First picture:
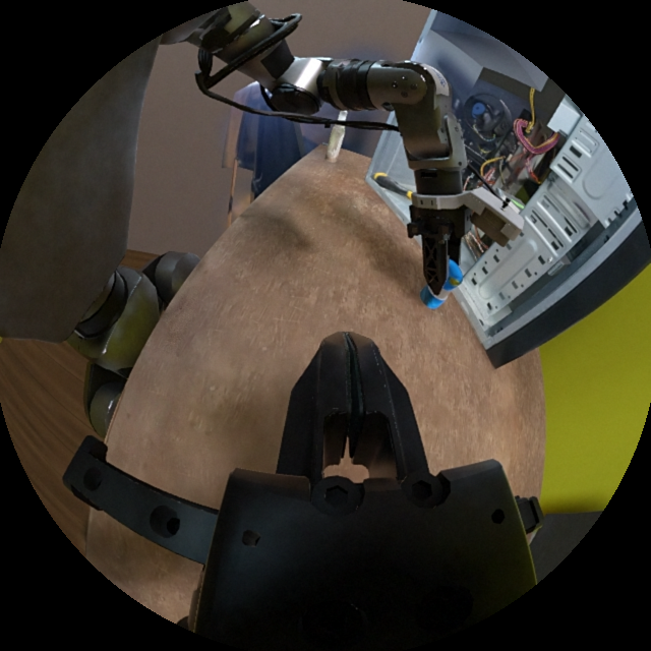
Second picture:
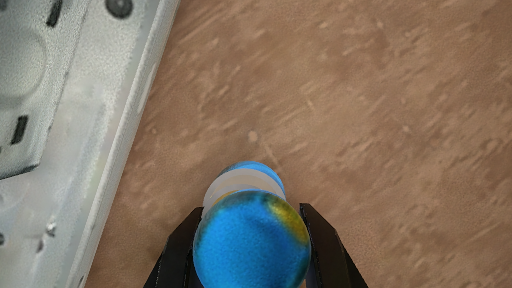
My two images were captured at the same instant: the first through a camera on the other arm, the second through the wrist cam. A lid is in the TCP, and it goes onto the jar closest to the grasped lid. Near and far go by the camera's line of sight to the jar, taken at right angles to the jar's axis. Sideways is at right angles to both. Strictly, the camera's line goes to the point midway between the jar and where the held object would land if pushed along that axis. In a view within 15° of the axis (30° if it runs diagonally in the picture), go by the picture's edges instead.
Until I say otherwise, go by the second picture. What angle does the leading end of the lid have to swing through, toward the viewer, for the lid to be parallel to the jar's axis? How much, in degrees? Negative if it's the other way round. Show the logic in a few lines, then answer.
If it were straight, the lid would be seen about 20° from end-on
It's seen about 10° from end-on
Its rear end leans 20 - 10 = 10° toward the viewer, so its leading end points away from the viewer
Answer: 10

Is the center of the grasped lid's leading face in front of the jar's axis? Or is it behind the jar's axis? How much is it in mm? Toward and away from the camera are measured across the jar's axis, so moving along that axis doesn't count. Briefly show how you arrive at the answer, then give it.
The second picture: leading end at (252, 240), jar at (241, 223)
The first picture: leading end at (443, 278), jar at (445, 281)
Let g be the gap along the axis, d the offset away from the second picture's camera, and s the offset to the right in the second picture
s ≈ 4.7 mm
In the second picture it looks 4.2 mm out along the axis: 0.3 g + 0.95 d - 0.06 s = 4.2
In the first picture it looks 1.3 mm out along the axis: 0.84 g + 0.11 d - 0.53 s = 1.3
Solving: g = 4.1 mm, d = 3.4 mm
Answer: Behind, 3.4 mm
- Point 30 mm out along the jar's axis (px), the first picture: (459, 266)
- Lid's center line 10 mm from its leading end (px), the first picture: (449, 274)
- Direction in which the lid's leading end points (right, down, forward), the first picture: [-0.29, 0.32, 0.90]
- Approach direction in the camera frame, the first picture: [-0.21, 0.46, 0.86]
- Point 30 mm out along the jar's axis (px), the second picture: (232, 259)
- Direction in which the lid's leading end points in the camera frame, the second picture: [0.01, 0.07, 1.00]
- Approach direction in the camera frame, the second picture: [0.04, -0.10, 0.99]
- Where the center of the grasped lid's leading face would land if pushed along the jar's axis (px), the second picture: (253, 236)
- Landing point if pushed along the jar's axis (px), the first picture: (441, 280)
